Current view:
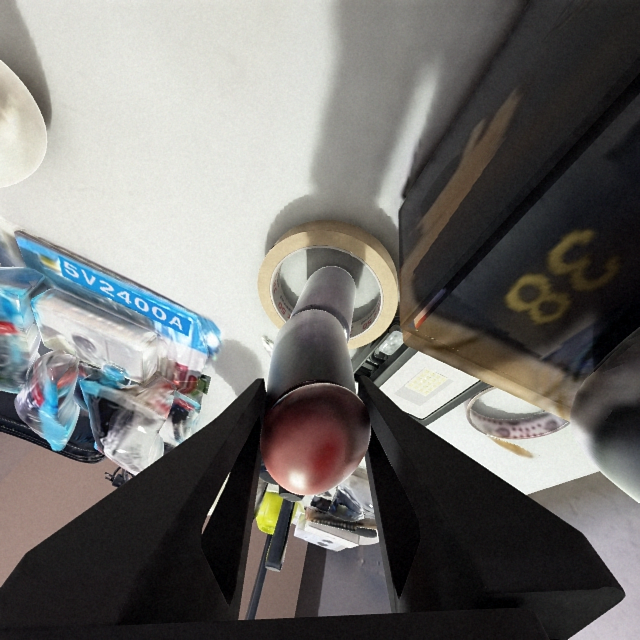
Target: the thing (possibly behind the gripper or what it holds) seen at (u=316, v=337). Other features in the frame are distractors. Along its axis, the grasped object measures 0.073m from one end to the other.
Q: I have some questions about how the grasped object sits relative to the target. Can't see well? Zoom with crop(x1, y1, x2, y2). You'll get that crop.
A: crop(130, 230, 480, 580)
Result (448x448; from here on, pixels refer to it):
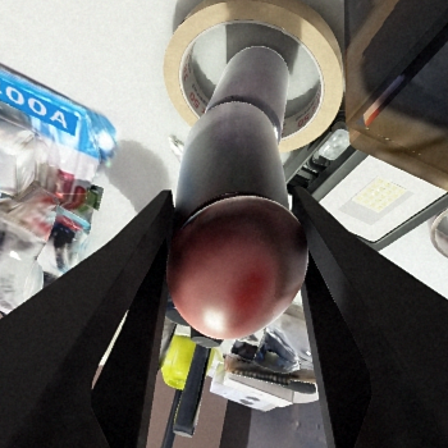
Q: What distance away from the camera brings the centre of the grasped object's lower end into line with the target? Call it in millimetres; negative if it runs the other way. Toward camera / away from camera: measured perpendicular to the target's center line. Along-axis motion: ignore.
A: 5.1
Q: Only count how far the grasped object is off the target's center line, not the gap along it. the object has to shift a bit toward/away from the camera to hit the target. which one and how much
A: away, 5.1 mm
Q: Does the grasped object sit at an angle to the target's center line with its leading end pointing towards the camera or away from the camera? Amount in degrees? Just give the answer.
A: 19° away
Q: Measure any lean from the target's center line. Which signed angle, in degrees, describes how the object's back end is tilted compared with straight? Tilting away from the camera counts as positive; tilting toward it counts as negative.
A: -19°
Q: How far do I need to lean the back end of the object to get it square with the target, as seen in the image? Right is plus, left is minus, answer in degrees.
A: -9°
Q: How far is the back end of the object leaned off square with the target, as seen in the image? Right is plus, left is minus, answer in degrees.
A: 9°
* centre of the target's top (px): (238, 137)
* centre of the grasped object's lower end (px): (229, 154)
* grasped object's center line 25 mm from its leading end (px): (230, 187)
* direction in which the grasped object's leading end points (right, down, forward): [-0.05, -0.37, 0.93]
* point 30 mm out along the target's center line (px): (224, 185)
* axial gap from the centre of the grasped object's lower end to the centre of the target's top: 17.4 mm
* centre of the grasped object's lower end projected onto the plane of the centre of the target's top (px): (237, 128)
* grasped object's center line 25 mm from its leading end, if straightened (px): (214, 200)
